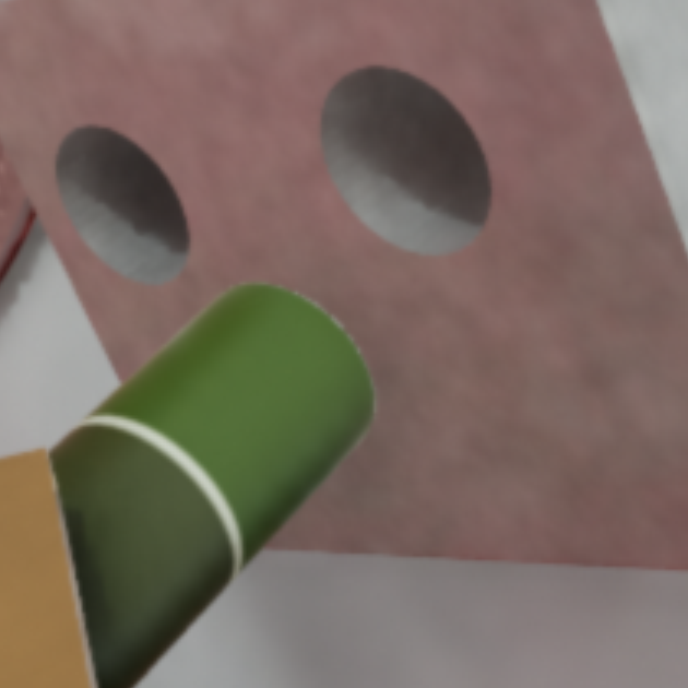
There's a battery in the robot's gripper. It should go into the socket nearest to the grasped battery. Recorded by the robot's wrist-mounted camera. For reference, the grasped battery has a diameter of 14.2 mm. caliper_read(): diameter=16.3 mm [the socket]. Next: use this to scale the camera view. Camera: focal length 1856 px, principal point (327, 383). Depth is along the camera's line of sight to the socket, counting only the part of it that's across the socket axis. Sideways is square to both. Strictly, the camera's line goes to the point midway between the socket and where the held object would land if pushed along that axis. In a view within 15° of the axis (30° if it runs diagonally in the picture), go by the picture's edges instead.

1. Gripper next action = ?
Tilt the battery's rear end 4° toward the top of the picture, pivoting on its leading end. Shift the battery 6.4 mm toward the top of the picture and 2.1 mm further from the camera. Then guide it straight in.
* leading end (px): (306, 352)
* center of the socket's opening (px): (403, 163)
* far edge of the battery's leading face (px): (261, 385)
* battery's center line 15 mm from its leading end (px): (178, 479)
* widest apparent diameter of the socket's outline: 209 px
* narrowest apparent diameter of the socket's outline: 145 px
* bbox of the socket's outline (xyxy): [320, 66, 491, 254]
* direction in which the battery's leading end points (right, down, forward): [0.55, -0.57, 0.61]
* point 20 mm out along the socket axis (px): (242, 287)
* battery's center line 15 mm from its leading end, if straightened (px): (167, 467)
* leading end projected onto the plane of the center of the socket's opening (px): (469, 215)
